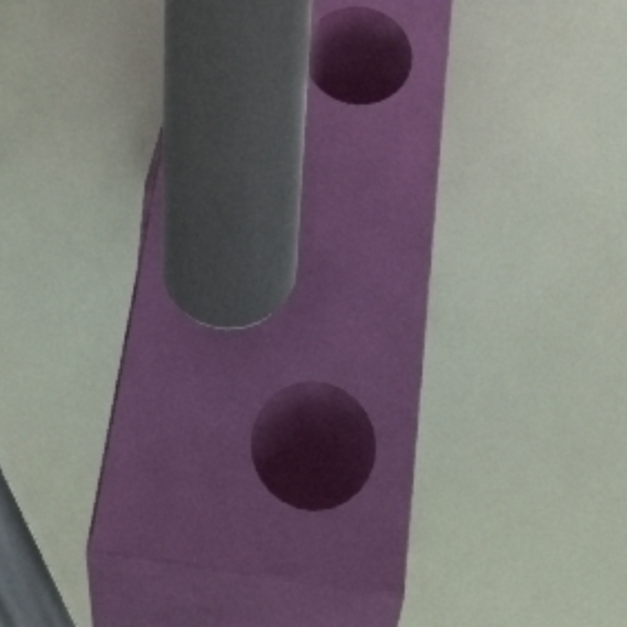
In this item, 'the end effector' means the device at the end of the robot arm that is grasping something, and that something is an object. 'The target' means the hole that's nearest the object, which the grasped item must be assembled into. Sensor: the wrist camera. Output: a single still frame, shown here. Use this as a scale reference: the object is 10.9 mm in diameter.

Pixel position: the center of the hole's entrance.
[313, 444]

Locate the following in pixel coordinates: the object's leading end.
[228, 281]

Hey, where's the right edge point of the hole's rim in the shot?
[376, 450]

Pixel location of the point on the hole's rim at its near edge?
[308, 510]

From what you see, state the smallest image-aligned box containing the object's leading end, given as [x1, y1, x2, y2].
[162, 227, 295, 339]

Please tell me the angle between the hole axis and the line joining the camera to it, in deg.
20

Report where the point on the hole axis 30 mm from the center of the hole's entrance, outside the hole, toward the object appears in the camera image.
[329, 318]

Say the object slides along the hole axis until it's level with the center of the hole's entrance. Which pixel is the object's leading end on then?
[220, 487]

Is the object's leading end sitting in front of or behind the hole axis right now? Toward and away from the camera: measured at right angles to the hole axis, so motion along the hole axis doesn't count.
in front

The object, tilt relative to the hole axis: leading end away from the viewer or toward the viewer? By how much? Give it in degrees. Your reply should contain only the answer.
14 deg toward

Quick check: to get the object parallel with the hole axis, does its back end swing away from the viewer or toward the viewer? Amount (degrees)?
14 deg toward
